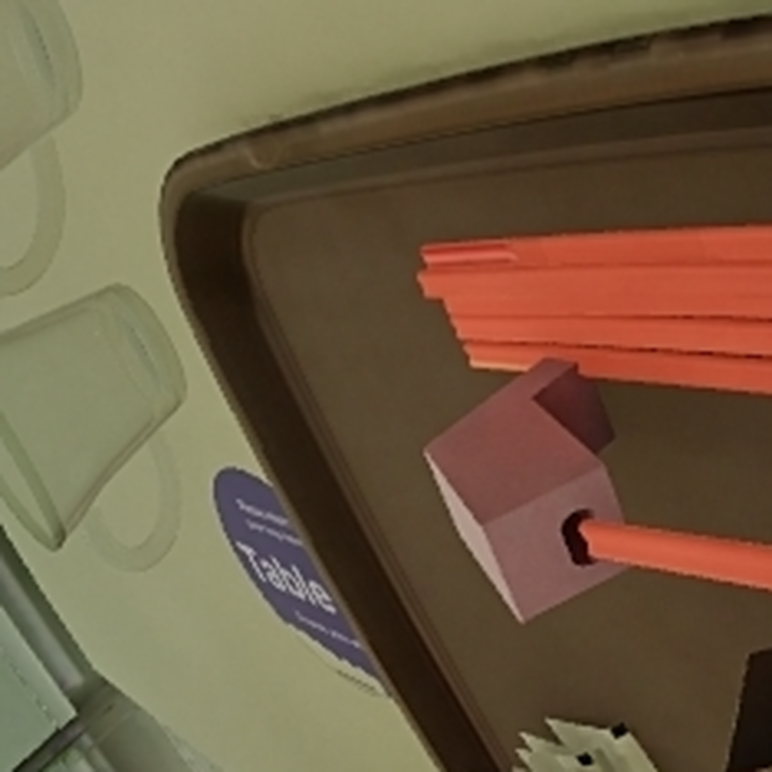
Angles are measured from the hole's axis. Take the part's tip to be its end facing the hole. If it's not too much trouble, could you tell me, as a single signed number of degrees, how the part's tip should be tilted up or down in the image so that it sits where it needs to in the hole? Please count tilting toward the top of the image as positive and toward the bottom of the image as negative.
+12°
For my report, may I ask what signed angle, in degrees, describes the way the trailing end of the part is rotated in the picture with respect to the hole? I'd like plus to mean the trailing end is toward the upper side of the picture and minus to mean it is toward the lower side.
+12°
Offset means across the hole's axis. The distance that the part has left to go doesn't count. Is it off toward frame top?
Yes
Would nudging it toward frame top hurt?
Yes
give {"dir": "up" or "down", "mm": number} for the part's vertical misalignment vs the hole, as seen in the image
{"dir": "up", "mm": 2.3}
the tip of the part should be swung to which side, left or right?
right
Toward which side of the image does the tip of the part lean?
Left
